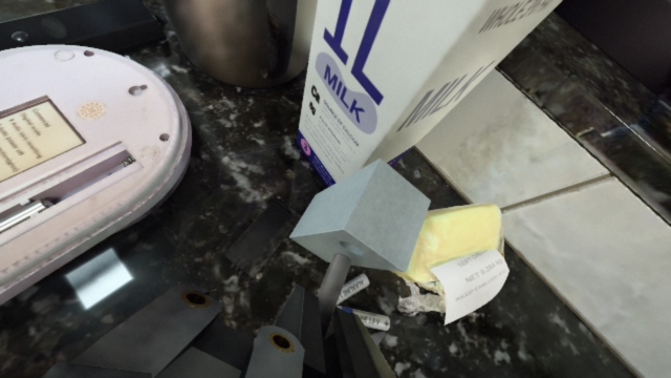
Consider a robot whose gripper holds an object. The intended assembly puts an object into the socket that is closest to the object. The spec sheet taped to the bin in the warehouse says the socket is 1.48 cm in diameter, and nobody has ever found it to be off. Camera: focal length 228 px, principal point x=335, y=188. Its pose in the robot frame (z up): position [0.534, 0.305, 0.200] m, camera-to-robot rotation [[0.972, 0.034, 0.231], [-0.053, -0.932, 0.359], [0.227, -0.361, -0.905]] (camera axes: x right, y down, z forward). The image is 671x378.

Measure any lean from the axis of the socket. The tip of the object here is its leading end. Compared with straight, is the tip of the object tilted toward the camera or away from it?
The tip is tilted 9° away from the camera.
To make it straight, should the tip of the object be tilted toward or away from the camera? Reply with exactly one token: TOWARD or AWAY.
TOWARD
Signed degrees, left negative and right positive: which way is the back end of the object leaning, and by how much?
+5°
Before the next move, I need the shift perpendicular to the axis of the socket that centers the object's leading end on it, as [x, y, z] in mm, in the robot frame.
[1.0, -0.6, 5.4]
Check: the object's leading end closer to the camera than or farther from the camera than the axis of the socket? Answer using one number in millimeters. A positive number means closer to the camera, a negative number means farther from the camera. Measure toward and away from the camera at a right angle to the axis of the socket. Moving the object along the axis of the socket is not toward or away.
-5.0
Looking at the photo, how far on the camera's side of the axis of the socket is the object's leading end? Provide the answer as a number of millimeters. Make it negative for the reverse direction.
-5.0
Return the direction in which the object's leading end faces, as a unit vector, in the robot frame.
[0.46, 0.87, -0.17]
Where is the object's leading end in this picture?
x=343, y=257
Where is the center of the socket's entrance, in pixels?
x=351, y=248
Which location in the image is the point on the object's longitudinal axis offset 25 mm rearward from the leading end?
x=325, y=304
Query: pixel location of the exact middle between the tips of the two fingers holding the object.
x=316, y=326
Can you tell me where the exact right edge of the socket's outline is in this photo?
x=364, y=255
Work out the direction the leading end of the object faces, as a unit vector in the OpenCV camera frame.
[0.37, -0.73, 0.58]
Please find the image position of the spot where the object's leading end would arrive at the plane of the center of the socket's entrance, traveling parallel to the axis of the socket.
x=347, y=248
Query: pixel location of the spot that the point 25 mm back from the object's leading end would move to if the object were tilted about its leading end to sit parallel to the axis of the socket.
x=320, y=302
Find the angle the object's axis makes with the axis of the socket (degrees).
10°
